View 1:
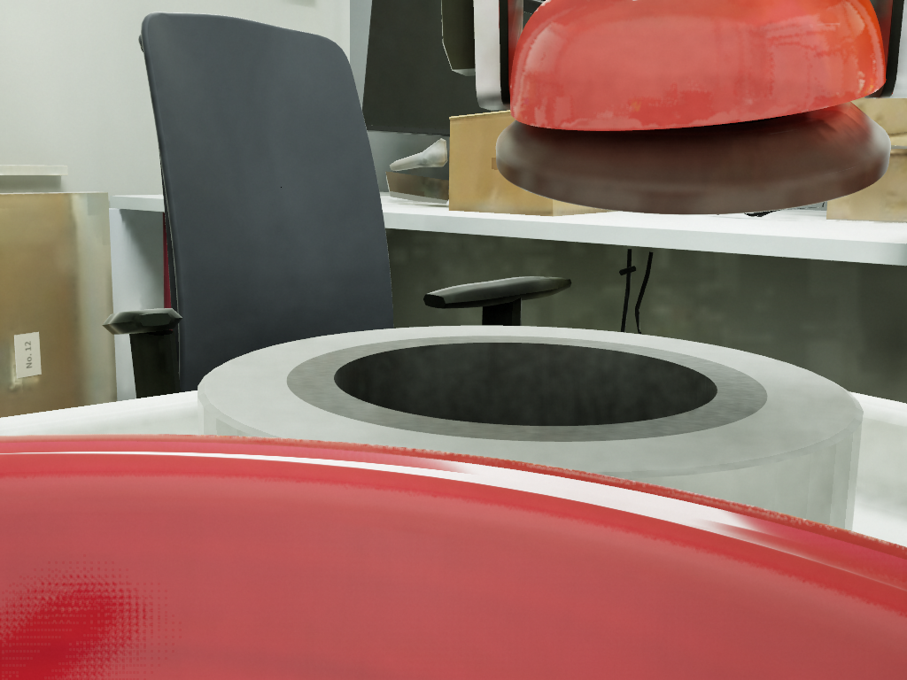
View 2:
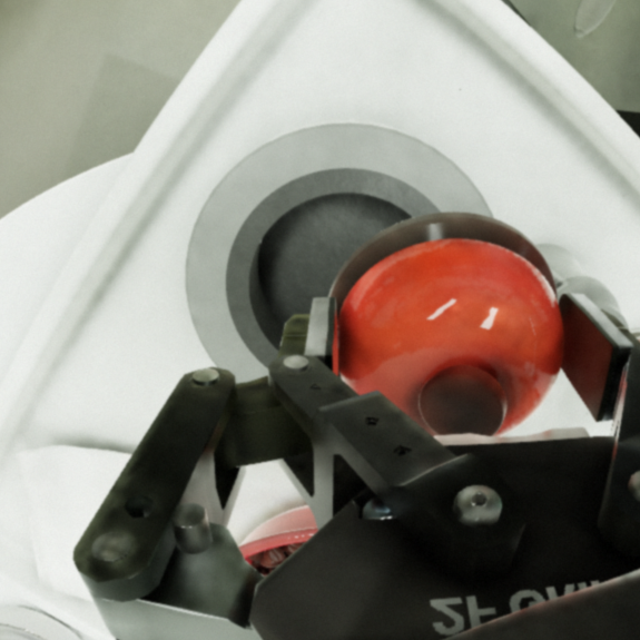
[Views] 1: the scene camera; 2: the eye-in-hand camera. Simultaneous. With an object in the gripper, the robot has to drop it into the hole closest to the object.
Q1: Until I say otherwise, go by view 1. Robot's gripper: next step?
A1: Swing the object's back end 15° away from the camera, pivoting on its leading end. Shift the object 29.2 mm left and 5.0 mm towards the camera. Then slide it straight in.
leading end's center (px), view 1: (684, 157)
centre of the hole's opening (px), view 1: (523, 376)
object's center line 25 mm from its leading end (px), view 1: (690, 21)
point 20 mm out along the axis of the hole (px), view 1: (526, 276)
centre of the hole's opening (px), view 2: (346, 289)
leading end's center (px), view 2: (442, 315)
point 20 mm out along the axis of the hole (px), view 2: (347, 308)
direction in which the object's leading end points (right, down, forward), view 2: [0.02, -0.52, 0.86]
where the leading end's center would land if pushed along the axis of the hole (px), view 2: (422, 273)
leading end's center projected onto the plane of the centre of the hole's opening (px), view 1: (671, 378)
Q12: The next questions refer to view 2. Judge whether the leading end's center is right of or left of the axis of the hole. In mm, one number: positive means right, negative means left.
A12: 29.6
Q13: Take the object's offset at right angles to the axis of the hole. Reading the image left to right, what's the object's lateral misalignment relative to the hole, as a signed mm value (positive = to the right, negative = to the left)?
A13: +29.6 mm
